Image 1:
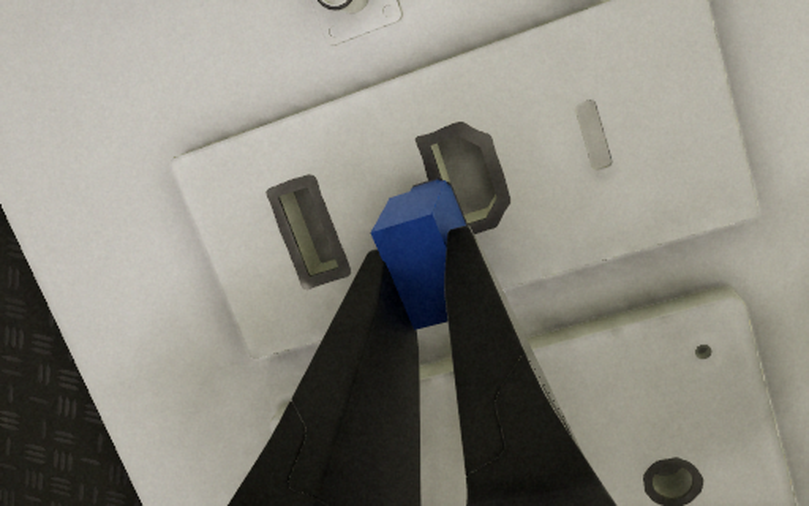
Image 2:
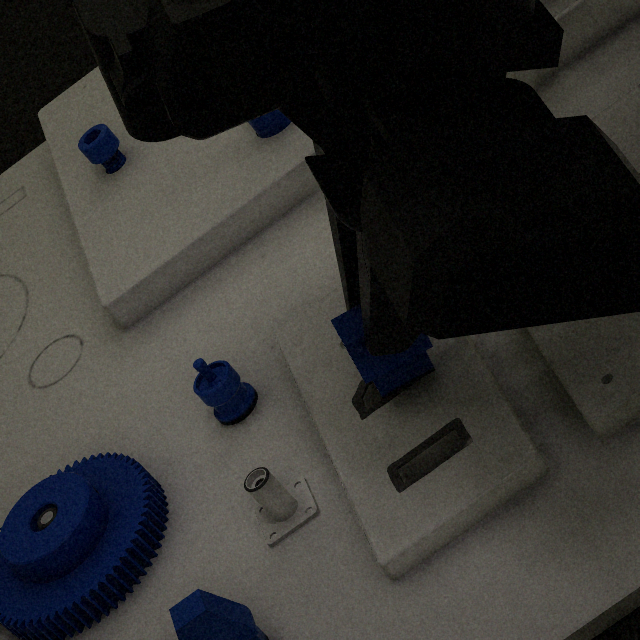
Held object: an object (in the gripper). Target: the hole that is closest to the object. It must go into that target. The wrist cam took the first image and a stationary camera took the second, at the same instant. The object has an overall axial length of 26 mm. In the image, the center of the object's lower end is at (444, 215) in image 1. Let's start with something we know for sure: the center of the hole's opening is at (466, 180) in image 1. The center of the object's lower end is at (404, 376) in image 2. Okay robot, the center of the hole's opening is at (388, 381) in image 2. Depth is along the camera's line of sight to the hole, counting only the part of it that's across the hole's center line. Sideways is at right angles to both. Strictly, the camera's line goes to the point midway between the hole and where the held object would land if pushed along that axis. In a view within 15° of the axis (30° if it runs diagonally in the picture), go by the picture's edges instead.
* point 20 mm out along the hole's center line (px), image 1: (459, 198)
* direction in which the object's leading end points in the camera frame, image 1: [0.19, -0.45, 0.87]
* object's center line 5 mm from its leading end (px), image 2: (398, 364)
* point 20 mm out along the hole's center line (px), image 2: (351, 337)
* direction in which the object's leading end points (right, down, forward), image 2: [0.36, 0.65, 0.66]
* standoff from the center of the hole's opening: 3 mm
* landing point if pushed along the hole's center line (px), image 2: (410, 383)
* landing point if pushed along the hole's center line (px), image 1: (445, 212)
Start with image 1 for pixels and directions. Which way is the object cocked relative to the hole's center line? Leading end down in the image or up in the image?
up
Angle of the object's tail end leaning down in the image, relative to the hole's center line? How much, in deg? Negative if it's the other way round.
11
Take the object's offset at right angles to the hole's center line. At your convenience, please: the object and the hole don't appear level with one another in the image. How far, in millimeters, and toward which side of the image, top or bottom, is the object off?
Toward the bottom, 7 mm
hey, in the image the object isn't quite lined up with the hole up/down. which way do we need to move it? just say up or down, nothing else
up
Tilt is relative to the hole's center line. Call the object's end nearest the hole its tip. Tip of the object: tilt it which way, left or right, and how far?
3° to the left
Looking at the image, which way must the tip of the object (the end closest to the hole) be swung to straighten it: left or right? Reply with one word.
left
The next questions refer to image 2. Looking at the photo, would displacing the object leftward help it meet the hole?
Yes
